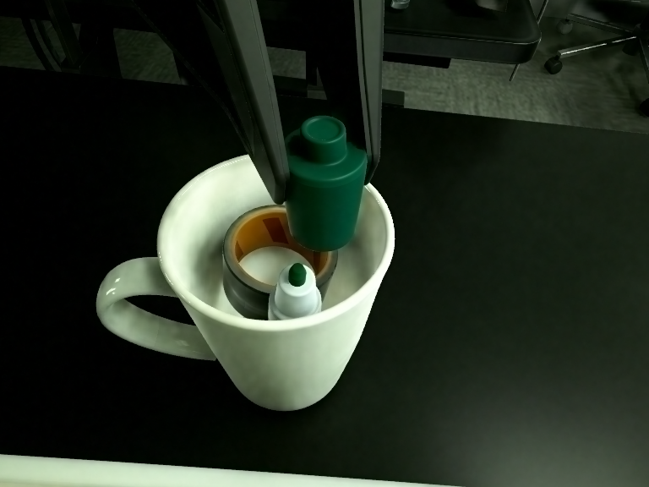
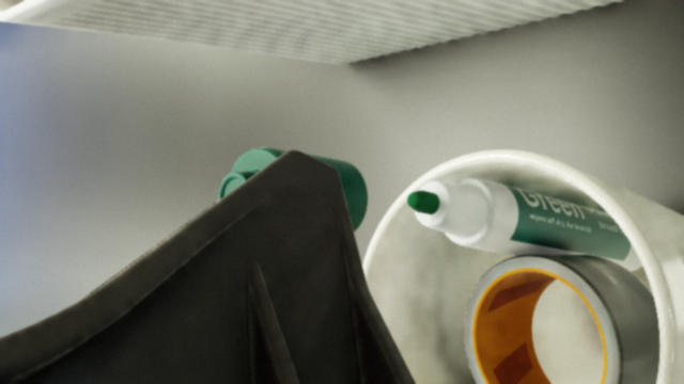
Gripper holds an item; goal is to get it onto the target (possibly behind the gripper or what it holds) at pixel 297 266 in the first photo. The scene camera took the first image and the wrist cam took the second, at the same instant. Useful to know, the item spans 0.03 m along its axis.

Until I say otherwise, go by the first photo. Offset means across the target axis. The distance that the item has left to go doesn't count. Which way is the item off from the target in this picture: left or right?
right
